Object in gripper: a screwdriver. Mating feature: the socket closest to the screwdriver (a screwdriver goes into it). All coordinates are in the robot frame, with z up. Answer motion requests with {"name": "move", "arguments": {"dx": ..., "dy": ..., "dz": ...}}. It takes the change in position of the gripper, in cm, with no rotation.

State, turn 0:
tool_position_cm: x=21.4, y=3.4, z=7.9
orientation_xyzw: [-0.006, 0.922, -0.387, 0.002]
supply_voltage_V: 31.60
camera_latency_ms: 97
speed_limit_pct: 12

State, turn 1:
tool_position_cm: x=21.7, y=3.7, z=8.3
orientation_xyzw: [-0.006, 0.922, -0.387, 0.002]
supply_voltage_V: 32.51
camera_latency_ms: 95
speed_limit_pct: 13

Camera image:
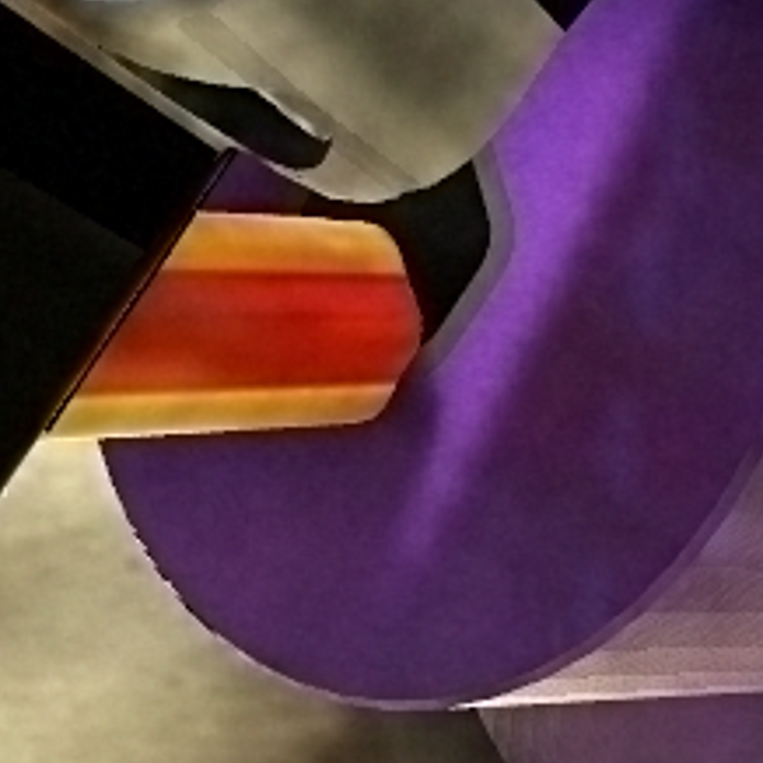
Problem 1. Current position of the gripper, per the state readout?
x=21.7, y=3.7, z=8.3
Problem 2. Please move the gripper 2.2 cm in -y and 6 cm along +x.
{"name": "move", "arguments": {"dx": 6.0, "dy": -2.2, "dz": 0.0}}
